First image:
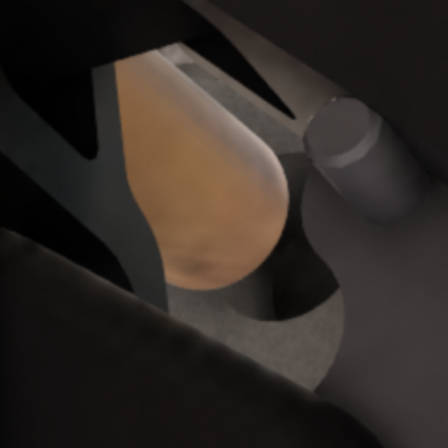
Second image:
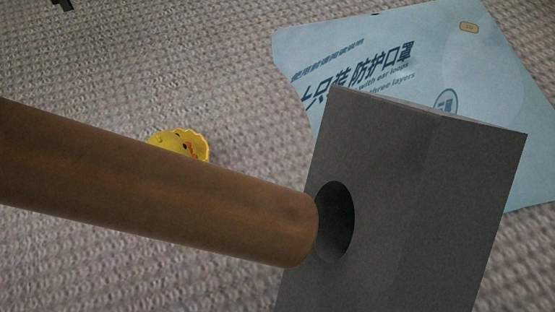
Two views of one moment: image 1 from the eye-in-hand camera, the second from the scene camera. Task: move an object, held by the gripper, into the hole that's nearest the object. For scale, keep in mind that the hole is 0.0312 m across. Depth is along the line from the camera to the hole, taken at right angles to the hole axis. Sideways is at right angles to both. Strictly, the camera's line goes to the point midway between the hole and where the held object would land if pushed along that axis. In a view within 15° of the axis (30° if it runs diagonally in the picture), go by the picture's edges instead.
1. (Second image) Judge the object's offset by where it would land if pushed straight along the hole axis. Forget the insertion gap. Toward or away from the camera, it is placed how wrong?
Too much toward the camera
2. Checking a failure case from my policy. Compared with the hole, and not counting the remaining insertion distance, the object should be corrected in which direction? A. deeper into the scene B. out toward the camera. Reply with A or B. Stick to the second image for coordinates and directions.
A
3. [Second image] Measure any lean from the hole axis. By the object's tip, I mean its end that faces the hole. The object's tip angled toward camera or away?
away
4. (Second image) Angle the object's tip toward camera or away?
toward
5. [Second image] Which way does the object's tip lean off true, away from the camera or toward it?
Away
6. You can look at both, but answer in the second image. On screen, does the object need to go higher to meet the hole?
Yes
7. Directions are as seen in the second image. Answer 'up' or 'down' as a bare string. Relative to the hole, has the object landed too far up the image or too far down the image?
down
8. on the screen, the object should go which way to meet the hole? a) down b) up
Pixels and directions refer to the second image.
b
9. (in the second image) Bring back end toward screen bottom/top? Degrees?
Toward screen bottom, 8.8°
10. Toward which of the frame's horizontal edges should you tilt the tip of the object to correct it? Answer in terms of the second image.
Toward the top edge
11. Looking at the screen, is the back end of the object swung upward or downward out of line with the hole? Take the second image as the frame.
upward
